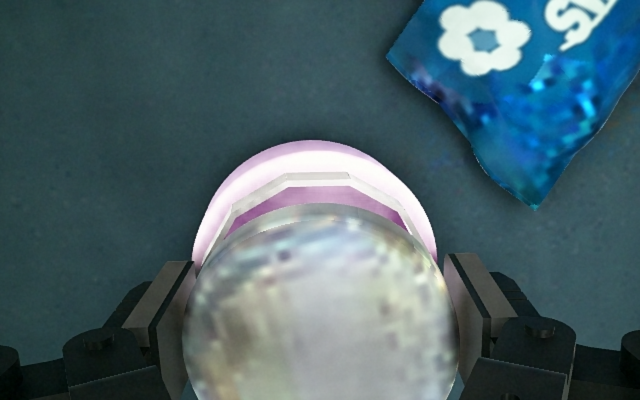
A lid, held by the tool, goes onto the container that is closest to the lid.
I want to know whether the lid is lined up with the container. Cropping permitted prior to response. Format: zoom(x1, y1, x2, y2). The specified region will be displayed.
zoom(100, 20, 480, 400)
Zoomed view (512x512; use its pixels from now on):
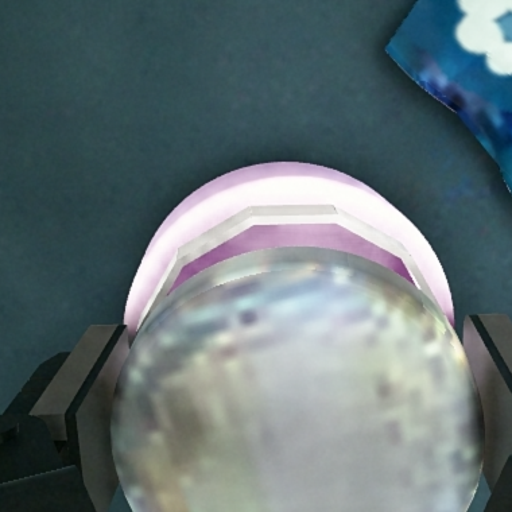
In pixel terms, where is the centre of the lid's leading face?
(297, 416)
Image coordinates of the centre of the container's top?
(295, 367)
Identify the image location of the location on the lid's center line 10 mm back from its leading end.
(297, 447)
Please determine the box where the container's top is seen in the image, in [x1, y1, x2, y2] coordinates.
[134, 213, 448, 506]
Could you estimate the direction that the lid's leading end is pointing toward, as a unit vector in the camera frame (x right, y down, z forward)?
[0.00, -0.29, 0.96]
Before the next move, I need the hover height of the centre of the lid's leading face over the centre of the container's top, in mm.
3.0 mm
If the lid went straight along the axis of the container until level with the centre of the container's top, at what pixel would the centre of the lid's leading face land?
(296, 408)
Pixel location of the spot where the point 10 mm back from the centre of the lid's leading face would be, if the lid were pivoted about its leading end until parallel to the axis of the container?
(303, 445)
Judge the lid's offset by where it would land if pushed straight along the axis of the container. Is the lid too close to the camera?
No.
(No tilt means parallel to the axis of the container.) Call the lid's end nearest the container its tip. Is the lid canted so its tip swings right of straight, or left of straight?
Right
